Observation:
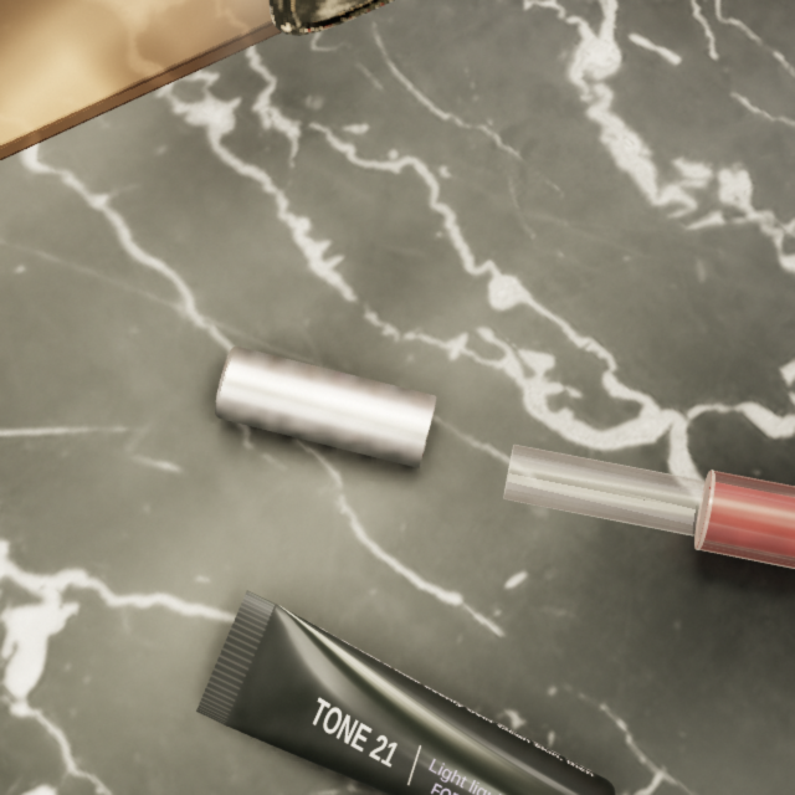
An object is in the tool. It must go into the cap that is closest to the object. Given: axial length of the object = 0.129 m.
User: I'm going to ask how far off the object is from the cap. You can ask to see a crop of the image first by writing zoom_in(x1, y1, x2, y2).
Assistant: zoom_in(340, 300, 730, 690)
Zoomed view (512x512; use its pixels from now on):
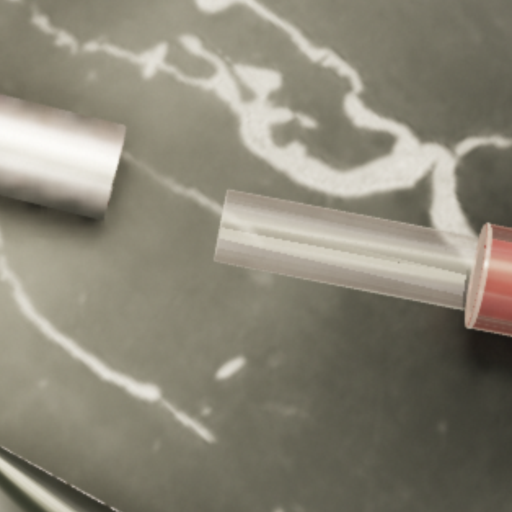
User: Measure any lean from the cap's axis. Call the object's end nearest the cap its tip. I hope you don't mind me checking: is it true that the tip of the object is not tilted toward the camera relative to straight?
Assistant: Yes
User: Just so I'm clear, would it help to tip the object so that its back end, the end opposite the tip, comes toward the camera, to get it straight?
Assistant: No
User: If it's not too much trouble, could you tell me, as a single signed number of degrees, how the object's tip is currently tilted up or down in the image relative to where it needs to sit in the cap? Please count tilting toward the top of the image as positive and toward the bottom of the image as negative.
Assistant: -3°
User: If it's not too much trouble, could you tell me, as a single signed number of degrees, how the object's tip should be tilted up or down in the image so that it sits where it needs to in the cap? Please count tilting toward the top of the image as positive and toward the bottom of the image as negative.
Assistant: +3°
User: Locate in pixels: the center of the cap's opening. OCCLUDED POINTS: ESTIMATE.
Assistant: (114, 173)
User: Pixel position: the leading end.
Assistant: (220, 225)
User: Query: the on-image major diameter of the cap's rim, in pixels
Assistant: 82
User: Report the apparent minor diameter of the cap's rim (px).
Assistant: 2
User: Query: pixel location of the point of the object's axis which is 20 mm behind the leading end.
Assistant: (358, 252)
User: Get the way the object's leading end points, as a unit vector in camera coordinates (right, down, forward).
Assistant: [-0.98, -0.19, 0.10]
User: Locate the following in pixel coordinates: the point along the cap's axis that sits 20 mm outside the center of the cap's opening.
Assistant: (250, 207)
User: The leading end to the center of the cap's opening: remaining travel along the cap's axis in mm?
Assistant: 16.5 mm
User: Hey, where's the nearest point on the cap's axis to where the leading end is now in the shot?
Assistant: (226, 201)
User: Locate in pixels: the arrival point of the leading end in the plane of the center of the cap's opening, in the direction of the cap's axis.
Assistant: (109, 197)
